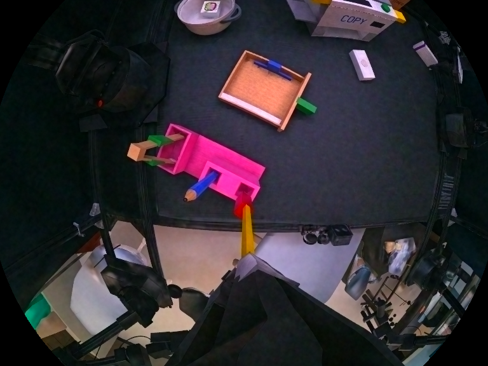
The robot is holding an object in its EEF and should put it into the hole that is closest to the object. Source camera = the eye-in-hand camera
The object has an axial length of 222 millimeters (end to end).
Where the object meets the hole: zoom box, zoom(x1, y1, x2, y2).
zoom(190, 150, 290, 250)
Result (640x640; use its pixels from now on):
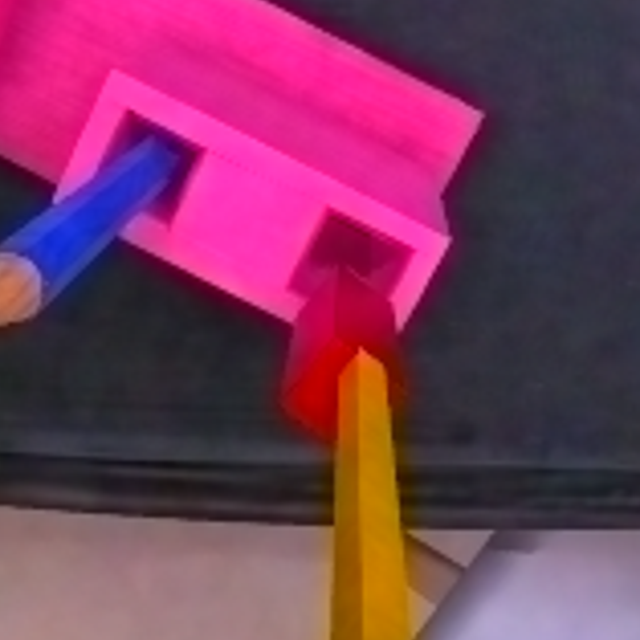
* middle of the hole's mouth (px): [348, 271]
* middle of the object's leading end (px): [344, 310]
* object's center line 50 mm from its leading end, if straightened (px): [334, 395]

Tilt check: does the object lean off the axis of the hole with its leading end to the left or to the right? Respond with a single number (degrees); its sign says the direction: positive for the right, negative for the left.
-1.4

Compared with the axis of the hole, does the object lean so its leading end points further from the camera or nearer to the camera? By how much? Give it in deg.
further, 3.2°

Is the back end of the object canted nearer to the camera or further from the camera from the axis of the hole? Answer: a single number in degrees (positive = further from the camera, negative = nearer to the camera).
-3.2
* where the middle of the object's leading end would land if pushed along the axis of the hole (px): [346, 293]

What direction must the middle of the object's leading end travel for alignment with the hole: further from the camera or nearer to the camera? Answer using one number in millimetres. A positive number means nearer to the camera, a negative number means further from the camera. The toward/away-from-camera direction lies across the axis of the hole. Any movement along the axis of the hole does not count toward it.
5

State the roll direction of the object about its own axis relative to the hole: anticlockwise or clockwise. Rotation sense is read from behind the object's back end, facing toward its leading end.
clockwise
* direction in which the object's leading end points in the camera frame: [0.00, -0.15, 0.99]
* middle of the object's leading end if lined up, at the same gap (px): [346, 287]
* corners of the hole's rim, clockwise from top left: [326, 206], [414, 250], [369, 334], [282, 291]
